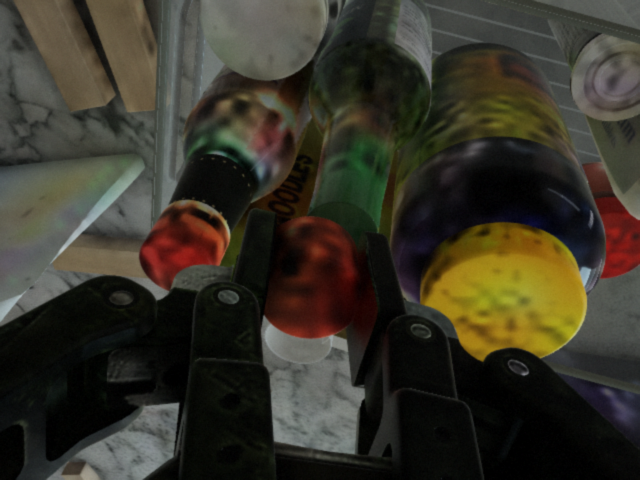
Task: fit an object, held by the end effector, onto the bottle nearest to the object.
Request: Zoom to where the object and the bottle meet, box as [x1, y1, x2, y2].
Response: [200, 160, 390, 350]
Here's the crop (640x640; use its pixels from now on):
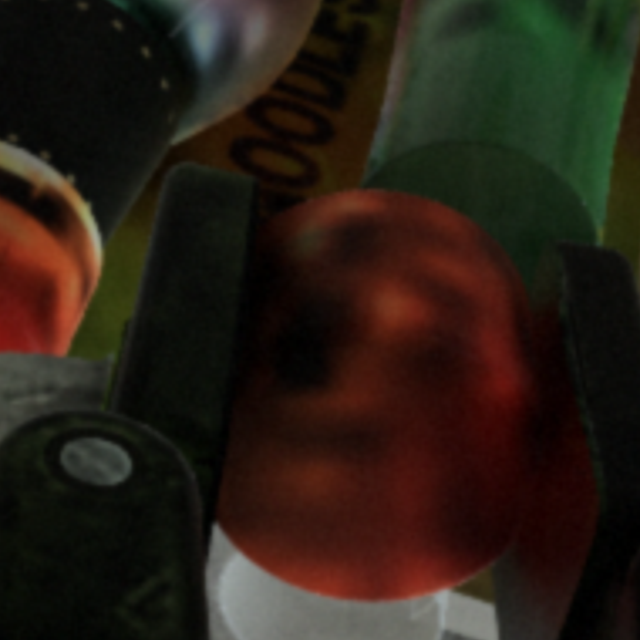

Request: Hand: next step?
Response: Swing the object's back end 7.7° left and 6.3° to the far side, pivoting on its leading end. Shift the object 6.5 mm right and 1.7 mm to the far side. Then guide it straight on.
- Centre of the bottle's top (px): (473,247)
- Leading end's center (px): (372,326)
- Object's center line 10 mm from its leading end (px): (370,404)
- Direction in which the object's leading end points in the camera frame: [0.00, -0.54, 0.84]
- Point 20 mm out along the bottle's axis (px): (441,403)
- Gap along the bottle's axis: 15.0 mm
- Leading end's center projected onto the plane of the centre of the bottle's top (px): (402,213)
